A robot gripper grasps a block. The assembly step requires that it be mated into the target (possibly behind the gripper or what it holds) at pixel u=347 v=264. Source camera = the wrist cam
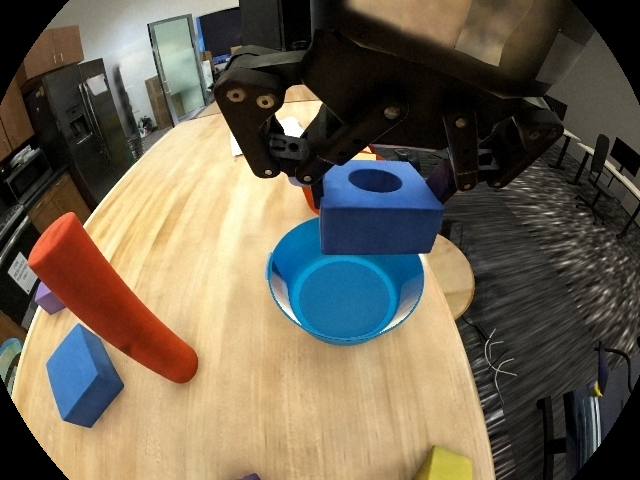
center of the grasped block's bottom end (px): [369, 222]
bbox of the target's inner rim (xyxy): [272, 215, 422, 337]
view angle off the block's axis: 56°
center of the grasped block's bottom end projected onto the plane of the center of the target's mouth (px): [366, 239]
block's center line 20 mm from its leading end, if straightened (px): [371, 201]
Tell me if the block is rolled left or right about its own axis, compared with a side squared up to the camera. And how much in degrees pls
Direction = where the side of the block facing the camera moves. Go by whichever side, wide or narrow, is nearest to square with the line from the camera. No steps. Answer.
14° right
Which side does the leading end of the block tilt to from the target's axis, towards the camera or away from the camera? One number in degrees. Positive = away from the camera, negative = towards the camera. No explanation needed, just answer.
-7
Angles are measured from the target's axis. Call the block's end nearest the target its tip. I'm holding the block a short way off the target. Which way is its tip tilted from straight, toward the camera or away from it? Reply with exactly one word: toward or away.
toward
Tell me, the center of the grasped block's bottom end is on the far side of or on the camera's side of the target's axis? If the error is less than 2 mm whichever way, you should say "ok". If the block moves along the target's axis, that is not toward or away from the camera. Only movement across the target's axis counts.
far side
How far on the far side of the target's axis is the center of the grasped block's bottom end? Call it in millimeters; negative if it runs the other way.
28.5
